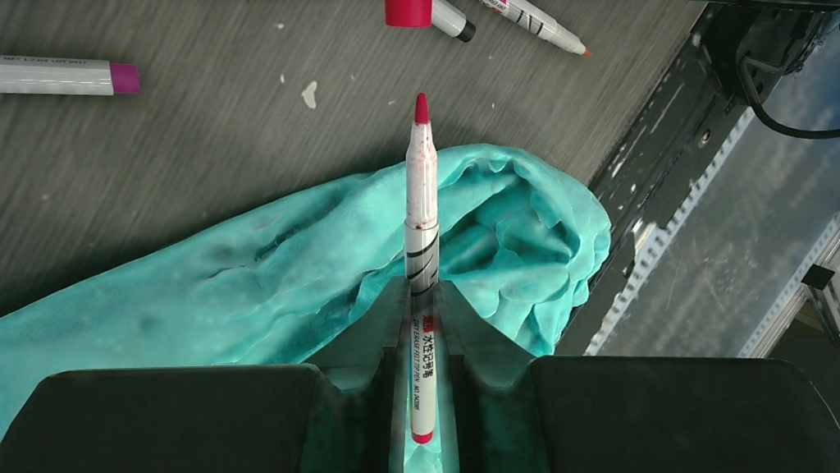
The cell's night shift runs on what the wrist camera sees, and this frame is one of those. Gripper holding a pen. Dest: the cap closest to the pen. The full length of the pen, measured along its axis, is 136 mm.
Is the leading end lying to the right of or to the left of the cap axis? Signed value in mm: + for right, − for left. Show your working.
Leading end at (421, 92), cap at (408, 25)
Gap along the axis ≈ 14.5 mm
Pushed straight in, it lands at (422, 27)
Its miss has a component of 14.2 px right
Scale that way ≈ 4.35 px/mm
Offset = 14.2 / 4.35 = 3.3 mm
Answer: 3.3
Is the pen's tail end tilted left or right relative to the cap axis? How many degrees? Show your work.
Leading end at (421, 92)
50 mm back along its center line: (421, 261)
If it were straight, that would be at (418, 268)
The difference has a component of 3.2 px right
At about 3.37 px/mm, that's 3.2 / 3.37 = 0.9 mm
Its tail end leans asin(0.9 / 50) = 1° that way, so its leading end points left
Answer: Right, 1 degree
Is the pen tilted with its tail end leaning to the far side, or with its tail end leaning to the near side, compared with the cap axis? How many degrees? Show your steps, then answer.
Leading end at (421, 92)
50 mm back along its center line: (421, 261)
If it were straight, that would be at (418, 268)
The difference has a component of 6.7 px to the far side
At about 1.8 px/mm, that's 6.7 / 1.8 = 3.7 mm
Its tail end leans asin(3.7 / 50) = 4° that way, so its leading end points to the near side
Answer: Far side, 4 degrees
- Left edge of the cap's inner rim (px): (388, 25)
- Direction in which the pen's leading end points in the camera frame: [0.00, -0.84, -0.54]
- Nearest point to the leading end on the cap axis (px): (408, 89)
